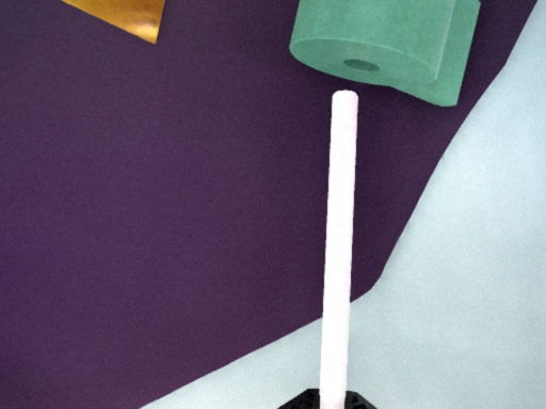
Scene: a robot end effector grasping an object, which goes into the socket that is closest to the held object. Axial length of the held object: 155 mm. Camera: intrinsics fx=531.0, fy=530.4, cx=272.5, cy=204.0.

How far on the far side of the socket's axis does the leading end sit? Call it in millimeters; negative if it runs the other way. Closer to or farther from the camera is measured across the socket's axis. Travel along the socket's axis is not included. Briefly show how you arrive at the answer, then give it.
Leading end at [345, 93], socket at [361, 65]
Gap along the axis ≈ 10.0 mm
Pushed straight in, it lands at [352, 64]
Its miss has a component of 1.0 px farther from the camera
Scale that way ≈ 0.76 px/mm
Offset = 1.0 / 0.76 = 1.3 mm
Answer: 1.3
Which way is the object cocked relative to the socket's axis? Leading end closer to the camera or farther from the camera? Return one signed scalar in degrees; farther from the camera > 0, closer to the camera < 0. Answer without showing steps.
5
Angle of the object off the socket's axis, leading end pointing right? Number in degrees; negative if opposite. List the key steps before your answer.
Leading end at [345, 93]
50 mm back along its center line: [339, 240]
If it were straight, that would be at [312, 236]
The difference has a component of 26.9 px right
At about 2.97 px/mm, that's 26.9 / 2.97 = 9.1 mm
Its rear end leans asin(9.1 / 50) = 10° that way, so its leading end points left
Answer: -10
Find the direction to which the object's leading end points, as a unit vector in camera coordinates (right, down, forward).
[0.05, -1.00, 0.07]
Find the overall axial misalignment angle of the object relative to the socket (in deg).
11°
